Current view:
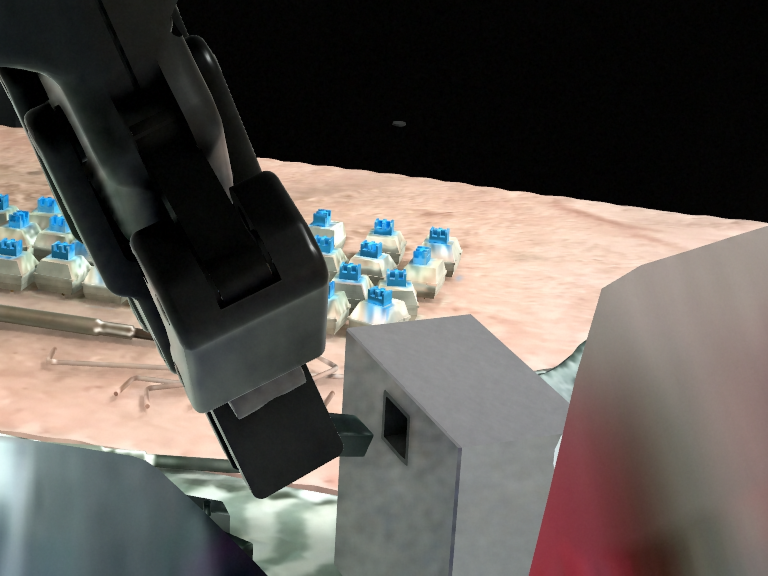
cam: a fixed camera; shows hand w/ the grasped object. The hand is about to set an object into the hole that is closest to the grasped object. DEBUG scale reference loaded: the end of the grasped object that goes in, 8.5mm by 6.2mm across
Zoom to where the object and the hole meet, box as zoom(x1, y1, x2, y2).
zoom(300, 380, 460, 540)
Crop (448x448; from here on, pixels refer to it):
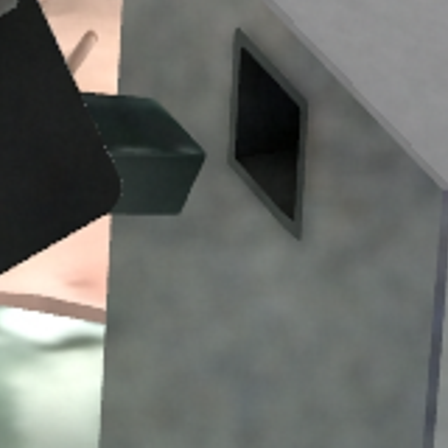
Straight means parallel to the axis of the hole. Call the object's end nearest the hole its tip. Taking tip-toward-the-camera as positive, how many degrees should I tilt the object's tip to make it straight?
8 degrees
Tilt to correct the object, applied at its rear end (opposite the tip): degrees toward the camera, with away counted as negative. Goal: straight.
-8°
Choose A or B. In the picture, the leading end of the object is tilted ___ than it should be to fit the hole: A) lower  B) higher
A
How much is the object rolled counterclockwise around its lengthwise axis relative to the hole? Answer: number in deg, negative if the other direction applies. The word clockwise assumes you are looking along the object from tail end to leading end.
-15
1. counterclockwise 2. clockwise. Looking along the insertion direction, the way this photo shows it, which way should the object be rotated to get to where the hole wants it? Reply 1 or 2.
1
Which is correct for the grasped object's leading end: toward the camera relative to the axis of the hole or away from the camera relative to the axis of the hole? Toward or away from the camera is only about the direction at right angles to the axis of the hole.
Toward
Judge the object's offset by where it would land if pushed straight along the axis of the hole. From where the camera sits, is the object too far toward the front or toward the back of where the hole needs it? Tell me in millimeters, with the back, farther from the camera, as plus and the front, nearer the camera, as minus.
-3.2 mm
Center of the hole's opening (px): [267, 133]
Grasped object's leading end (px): [186, 166]
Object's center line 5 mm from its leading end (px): [129, 161]
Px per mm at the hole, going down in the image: 12.7
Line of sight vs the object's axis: 62 degrees
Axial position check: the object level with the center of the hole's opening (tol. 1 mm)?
No
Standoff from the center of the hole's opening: 8.4 mm
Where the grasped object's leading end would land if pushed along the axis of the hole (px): [285, 153]
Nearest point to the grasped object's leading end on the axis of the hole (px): [168, 147]
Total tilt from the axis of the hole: 14 degrees
